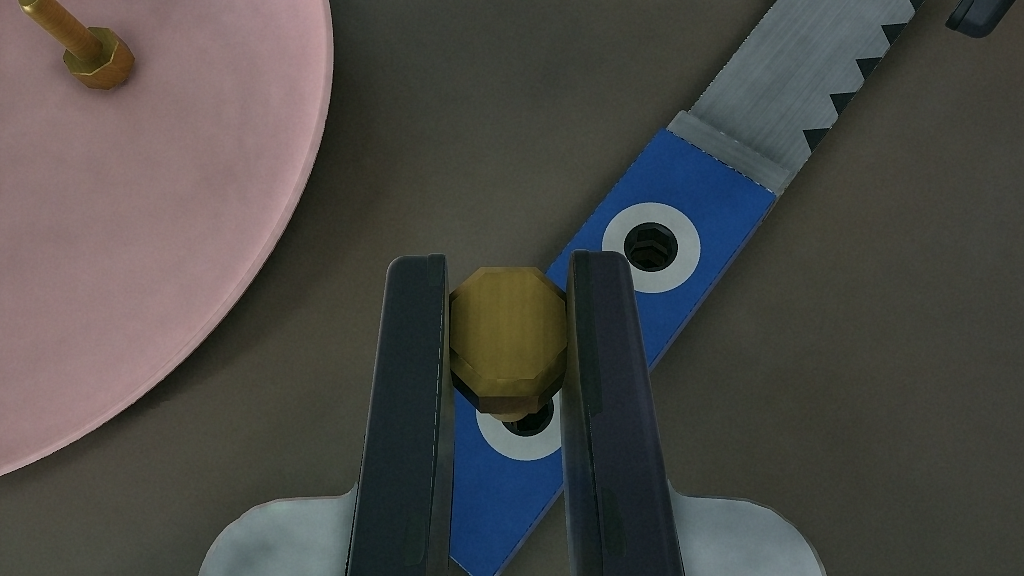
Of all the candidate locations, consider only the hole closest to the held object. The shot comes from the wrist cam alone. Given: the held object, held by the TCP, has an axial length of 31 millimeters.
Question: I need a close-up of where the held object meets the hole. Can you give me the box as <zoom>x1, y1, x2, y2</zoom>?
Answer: <zoom>420, 290, 630, 500</zoom>
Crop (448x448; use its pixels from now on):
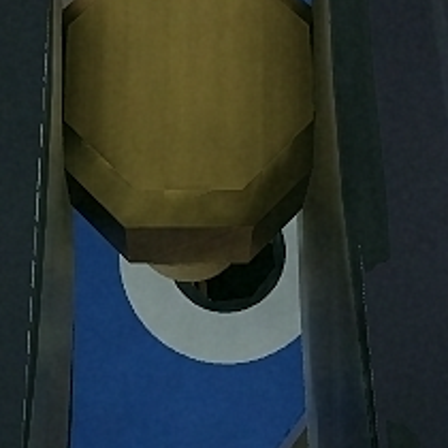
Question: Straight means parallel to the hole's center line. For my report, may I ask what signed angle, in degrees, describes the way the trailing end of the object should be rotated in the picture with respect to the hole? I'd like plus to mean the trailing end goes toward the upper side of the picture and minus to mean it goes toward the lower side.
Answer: -8°
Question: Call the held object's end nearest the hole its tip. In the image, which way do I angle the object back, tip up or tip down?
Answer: Tip up
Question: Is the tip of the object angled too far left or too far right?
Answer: Too far left
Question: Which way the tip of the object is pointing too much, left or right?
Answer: It points too much to the left.
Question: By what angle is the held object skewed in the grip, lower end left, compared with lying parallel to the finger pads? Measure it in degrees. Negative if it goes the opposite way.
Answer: -1
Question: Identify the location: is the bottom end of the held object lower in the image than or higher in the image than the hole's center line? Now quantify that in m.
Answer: 0.0030 m lower
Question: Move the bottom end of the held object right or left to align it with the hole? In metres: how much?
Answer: 0.0009 m left
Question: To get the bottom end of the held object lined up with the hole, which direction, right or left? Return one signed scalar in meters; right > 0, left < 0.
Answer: -0.0009
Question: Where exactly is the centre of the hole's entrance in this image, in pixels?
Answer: x=225, y=251
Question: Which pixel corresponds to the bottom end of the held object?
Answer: x=189, y=234
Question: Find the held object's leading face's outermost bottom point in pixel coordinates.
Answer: x=189, y=285
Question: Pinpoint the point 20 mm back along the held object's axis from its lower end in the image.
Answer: x=188, y=141
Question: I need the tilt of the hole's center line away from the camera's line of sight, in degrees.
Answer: 9
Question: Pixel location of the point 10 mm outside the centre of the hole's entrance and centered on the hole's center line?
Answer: x=214, y=238
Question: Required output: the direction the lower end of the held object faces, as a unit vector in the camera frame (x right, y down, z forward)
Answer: [0.00, 0.43, 0.90]
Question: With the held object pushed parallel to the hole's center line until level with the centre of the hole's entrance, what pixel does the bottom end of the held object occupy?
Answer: x=235, y=282
